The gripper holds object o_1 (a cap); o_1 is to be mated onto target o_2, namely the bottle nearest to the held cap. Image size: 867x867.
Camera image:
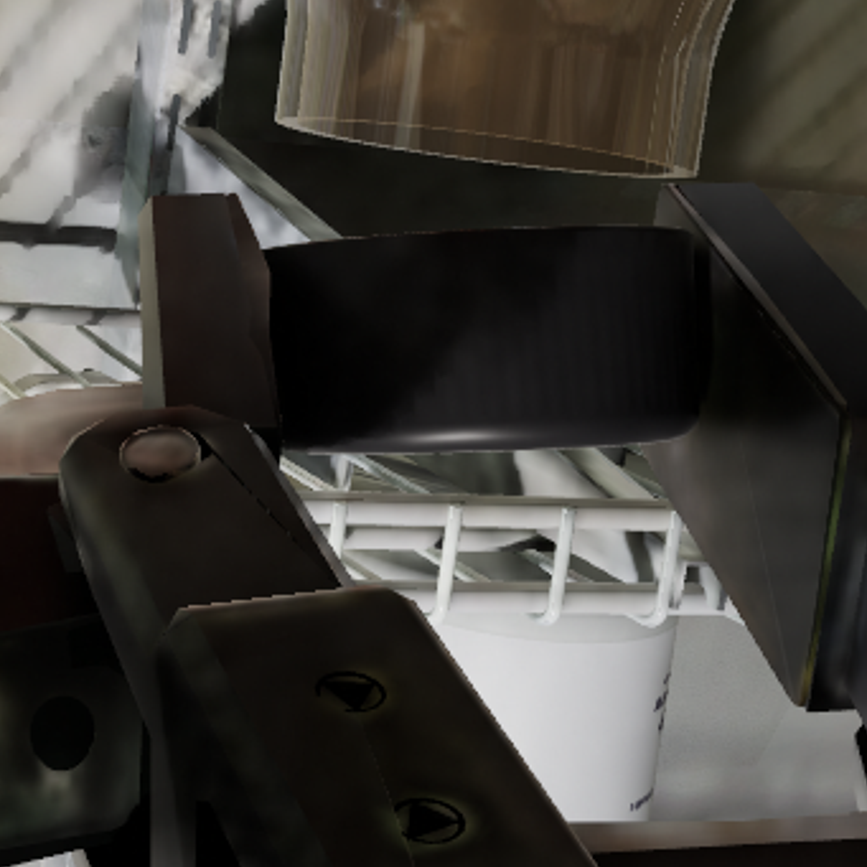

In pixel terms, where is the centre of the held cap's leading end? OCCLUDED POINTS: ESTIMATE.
(468, 241)
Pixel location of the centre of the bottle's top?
(483, 146)
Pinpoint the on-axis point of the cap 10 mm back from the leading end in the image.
(474, 386)
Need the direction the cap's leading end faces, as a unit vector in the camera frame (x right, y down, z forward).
[-0.04, -1.00, 0.03]
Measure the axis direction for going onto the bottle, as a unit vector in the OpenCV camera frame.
[0.12, -0.98, -0.17]
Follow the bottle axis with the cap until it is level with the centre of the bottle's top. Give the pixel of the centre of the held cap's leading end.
(484, 132)
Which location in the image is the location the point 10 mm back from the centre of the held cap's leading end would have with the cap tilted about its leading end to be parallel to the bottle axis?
(447, 382)
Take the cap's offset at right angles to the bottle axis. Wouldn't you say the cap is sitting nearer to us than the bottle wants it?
No
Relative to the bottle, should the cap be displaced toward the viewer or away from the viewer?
Toward the viewer
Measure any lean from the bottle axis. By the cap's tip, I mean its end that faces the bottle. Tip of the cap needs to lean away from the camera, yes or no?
No
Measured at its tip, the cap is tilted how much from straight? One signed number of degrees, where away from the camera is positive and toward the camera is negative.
+9°
